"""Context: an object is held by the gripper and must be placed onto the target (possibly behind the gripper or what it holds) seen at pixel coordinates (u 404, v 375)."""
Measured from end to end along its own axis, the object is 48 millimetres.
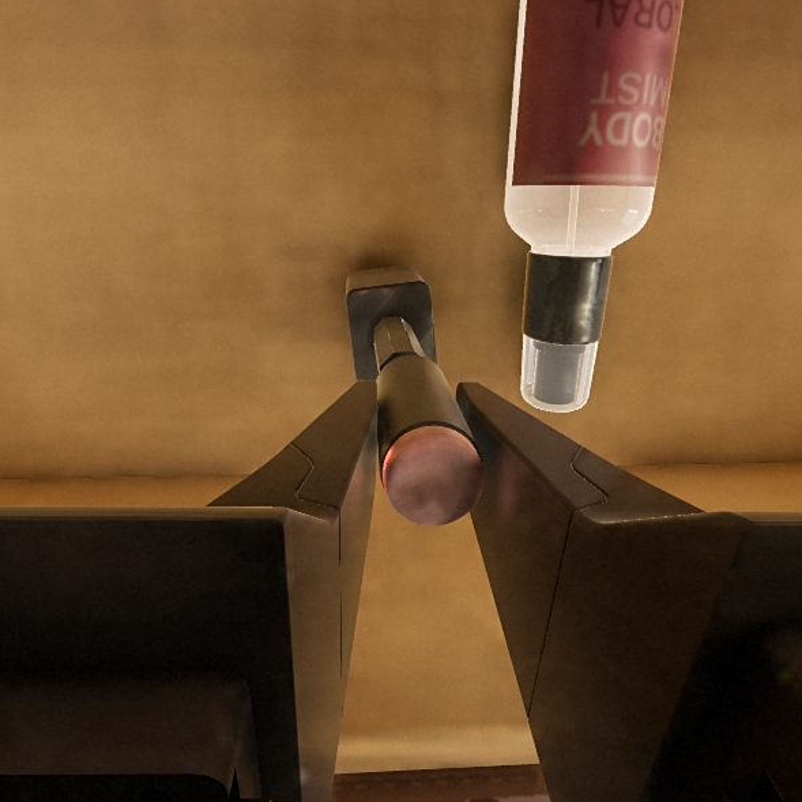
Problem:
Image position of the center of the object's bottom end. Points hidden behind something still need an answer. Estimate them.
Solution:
(410, 390)
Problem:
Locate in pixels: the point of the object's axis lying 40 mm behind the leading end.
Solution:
(429, 463)
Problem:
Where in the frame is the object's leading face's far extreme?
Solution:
(420, 422)
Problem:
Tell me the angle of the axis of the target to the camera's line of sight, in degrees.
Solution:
19°
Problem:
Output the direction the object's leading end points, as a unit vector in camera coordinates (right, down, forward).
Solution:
[-0.02, -0.22, 0.97]
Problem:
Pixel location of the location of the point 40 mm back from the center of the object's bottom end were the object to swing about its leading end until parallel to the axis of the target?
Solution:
(437, 474)
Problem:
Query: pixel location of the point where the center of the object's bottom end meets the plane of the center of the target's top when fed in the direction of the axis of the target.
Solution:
(408, 383)
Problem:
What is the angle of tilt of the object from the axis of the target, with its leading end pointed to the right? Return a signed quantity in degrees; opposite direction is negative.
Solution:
1
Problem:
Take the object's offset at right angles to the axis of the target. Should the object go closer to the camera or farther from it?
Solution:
Closer
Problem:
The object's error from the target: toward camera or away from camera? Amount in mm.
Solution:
Away from camera, 2.3 mm.
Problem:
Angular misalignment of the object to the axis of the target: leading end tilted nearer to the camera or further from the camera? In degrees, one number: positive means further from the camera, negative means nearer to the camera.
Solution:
3
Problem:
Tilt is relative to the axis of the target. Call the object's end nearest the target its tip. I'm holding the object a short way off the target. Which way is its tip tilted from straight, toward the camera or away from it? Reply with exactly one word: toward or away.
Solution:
away
